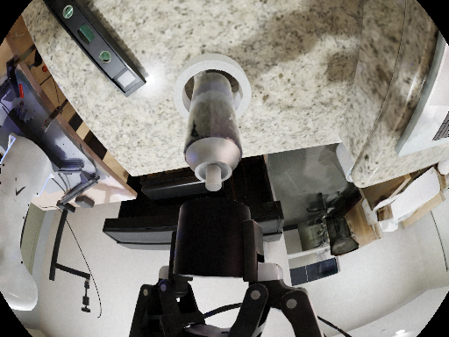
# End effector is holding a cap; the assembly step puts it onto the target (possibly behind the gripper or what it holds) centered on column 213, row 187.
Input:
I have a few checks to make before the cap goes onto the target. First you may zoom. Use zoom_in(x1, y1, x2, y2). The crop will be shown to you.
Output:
zoom_in(160, 170, 270, 280)
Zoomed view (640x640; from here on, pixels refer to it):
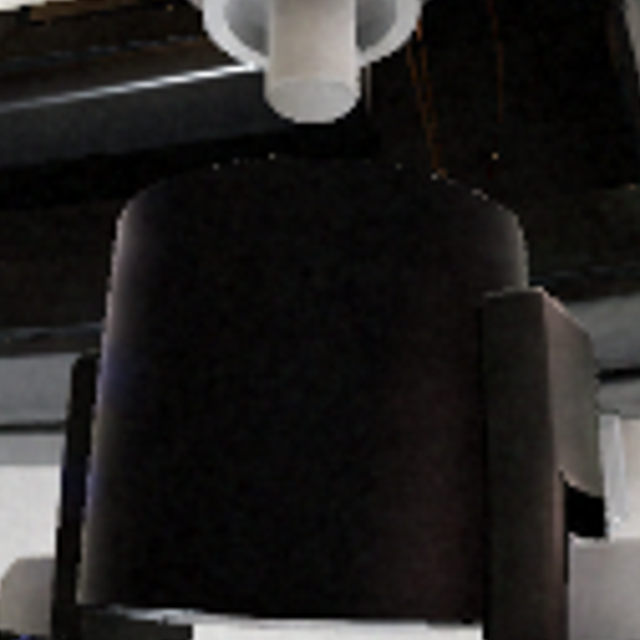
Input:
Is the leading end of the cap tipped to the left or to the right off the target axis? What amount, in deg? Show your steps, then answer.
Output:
Leading end at (320,249)
30 mm back along its center line: (312,484)
If it were straight, that would be at (329,484)
The difference has a component of 17.5 px to the left
At about 8.67 px/mm, that's 17.5 / 8.67 = 2.0 mm
Its rear end leans asin(2.0 / 30) = 4° that way, so its leading end points to the right
Answer: 4° right
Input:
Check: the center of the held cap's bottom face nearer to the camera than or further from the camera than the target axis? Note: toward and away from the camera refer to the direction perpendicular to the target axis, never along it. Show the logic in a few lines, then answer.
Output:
Leading end at (320,249), target at (313,103)
Gap along the axis ≈ 17.7 mm
Pushed straight on, it lands at (316,127)
Its miss has a component of 24.8 px further from the camera
Scale that way ≈ 3.83 px/mm
Offset = 24.8 / 3.83 = 6.5 mm
Answer: further
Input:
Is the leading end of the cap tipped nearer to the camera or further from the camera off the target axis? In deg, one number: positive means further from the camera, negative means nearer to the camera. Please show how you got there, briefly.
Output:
If it were straight, the cap would be seen about 67° from end-on
It's seen about 68° from end-on
Its rear end leans 68 - 67 = 1° further from the camera, so its leading end points nearer to the camera
Answer: -1
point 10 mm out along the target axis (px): (315,172)
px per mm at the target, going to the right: 7.7
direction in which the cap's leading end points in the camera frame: [0.01, -0.80, 0.60]
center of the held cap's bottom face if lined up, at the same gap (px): (316,228)
